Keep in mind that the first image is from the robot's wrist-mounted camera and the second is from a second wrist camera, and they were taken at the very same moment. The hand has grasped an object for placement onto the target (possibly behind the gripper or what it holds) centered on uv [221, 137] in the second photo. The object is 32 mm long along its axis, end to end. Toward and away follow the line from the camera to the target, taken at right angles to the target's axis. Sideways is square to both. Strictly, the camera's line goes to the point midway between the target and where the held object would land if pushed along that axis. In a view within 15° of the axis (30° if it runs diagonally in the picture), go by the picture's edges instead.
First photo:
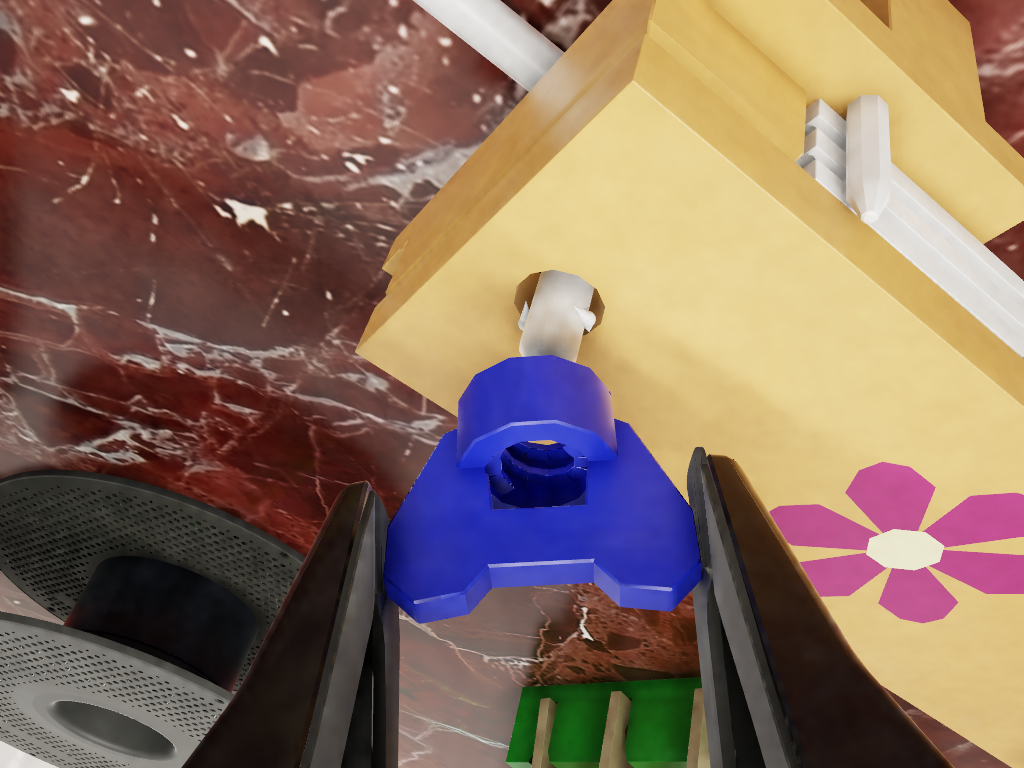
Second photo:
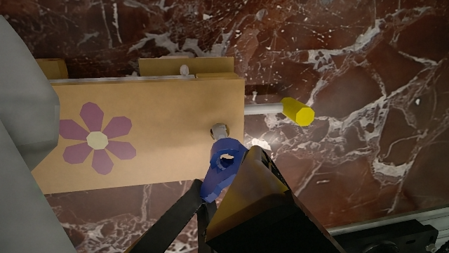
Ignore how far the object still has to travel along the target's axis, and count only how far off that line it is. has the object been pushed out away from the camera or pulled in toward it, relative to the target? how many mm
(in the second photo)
pushed out away from the camera, 5 mm
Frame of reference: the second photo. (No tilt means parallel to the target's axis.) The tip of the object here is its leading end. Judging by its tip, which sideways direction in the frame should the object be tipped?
Left
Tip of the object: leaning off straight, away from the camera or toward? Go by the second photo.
Toward
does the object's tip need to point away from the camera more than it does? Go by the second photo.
yes
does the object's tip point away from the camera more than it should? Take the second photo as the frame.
no
